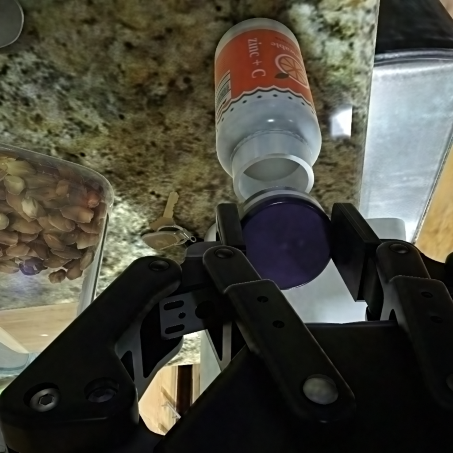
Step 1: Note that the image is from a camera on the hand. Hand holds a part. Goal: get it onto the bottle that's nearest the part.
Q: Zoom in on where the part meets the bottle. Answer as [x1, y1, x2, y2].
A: [210, 80, 410, 280]
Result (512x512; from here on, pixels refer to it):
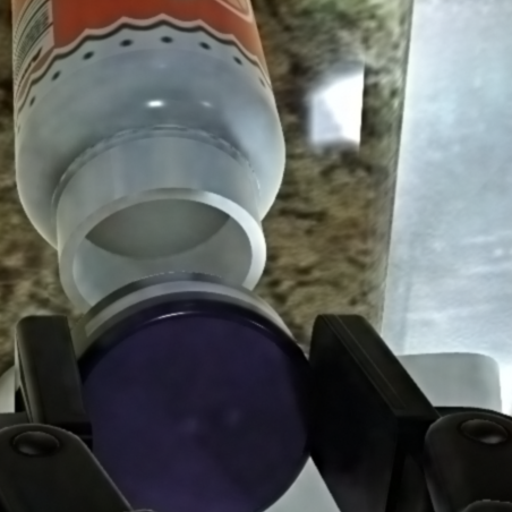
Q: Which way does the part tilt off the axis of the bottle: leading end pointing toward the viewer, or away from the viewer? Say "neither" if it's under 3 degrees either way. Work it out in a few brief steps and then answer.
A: If it were straight, the part would be seen about 52° from end-on
It's seen about 26° from end-on
Its back end leans 52 - 26 = 26° toward the viewer, so its leading end points away from the viewer
Final answer: Away
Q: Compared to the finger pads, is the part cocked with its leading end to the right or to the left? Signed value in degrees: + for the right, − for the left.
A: 1
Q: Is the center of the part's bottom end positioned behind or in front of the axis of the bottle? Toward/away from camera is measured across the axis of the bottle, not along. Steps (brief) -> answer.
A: Leading end at (175, 388), bottle at (162, 265)
Gap along the axis ≈ 25.5 mm
Pushed straight on, it lands at (160, 273)
Its miss has a component of 7.7 px away from the viewer
Scale that way ≈ 3.98 px/mm
Offset = 7.7 / 3.98 = 1.9 mm
Final answer: Behind
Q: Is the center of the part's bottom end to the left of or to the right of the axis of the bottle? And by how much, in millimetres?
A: 0.4 mm left
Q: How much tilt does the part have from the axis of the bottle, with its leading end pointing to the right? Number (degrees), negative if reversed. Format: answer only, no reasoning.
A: -5
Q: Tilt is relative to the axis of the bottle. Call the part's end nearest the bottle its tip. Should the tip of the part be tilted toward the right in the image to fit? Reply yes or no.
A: yes
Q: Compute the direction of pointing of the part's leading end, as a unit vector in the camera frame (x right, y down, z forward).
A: [-0.04, -0.40, 0.92]
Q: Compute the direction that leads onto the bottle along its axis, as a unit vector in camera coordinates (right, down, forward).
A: [-0.03, -0.78, 0.63]
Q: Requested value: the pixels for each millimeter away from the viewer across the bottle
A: 4.0
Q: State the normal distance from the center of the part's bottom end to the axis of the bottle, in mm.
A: 2.0
